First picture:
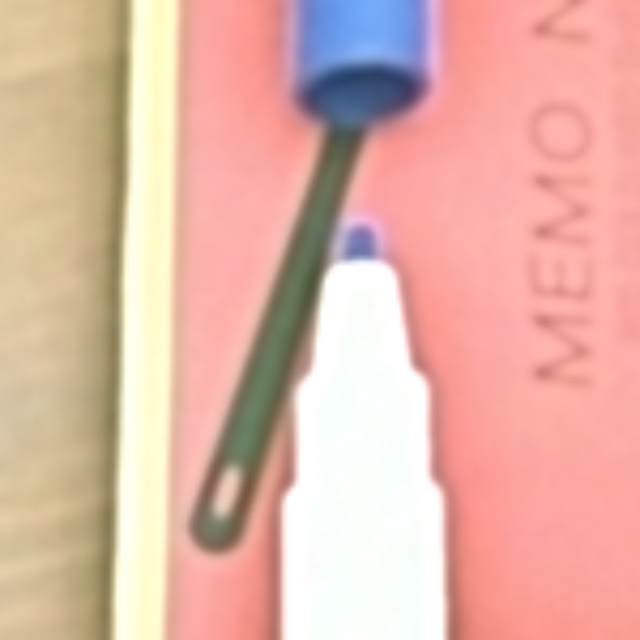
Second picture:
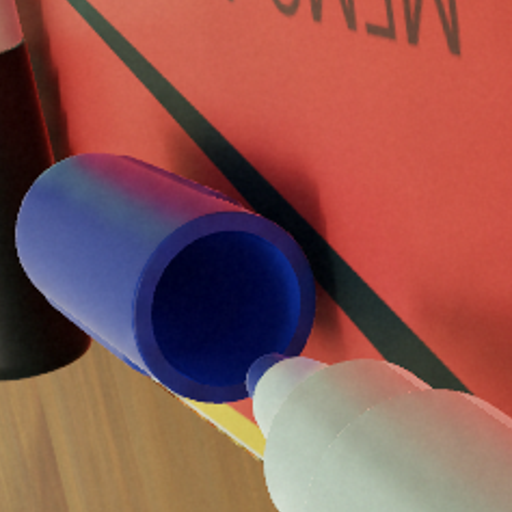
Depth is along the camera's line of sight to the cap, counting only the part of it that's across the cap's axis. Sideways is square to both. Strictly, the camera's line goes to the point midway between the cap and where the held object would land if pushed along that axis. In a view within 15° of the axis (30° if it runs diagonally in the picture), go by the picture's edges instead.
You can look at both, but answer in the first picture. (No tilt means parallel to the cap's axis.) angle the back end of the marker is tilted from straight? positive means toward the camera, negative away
+5°
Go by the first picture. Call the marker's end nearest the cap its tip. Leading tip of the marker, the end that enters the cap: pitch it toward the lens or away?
Toward the lens
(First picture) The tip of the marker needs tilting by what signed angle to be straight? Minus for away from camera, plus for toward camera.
+5°
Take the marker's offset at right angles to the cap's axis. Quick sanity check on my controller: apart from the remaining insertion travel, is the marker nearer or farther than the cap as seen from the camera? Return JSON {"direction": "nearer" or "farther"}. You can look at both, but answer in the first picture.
{"direction": "nearer"}
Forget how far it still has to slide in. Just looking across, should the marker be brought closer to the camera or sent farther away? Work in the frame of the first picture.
farther away
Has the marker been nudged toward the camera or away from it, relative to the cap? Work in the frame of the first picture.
Toward it
